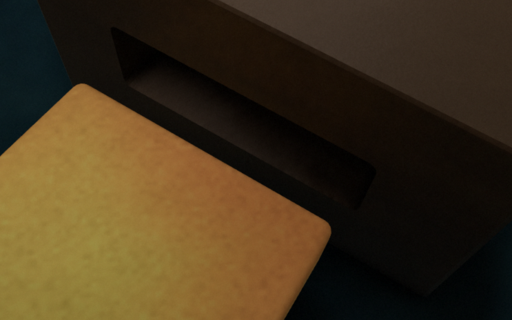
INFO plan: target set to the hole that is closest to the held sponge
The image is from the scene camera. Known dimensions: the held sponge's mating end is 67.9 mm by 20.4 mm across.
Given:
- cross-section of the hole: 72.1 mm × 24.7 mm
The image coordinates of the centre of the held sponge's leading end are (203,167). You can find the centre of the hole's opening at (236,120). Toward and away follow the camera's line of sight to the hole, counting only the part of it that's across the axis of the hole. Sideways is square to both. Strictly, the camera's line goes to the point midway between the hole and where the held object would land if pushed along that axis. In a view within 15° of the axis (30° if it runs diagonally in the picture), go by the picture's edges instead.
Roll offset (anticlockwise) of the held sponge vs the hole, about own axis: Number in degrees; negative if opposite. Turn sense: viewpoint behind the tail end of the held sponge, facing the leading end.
-1
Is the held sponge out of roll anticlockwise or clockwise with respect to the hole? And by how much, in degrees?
clockwise, 1°
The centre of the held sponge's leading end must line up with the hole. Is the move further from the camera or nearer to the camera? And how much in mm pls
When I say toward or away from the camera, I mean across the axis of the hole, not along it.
nearer, 2 mm
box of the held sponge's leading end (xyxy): [80, 77, 336, 253]
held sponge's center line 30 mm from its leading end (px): (119,278)
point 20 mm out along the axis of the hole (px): (187,184)
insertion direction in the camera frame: [0.47, -0.69, 0.54]
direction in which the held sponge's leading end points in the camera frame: [0.47, -0.70, 0.54]
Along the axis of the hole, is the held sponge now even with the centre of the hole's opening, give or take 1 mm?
no
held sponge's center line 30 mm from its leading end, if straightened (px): (118,278)
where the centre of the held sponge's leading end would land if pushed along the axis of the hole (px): (235,125)
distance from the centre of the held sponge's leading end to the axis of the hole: 2 mm
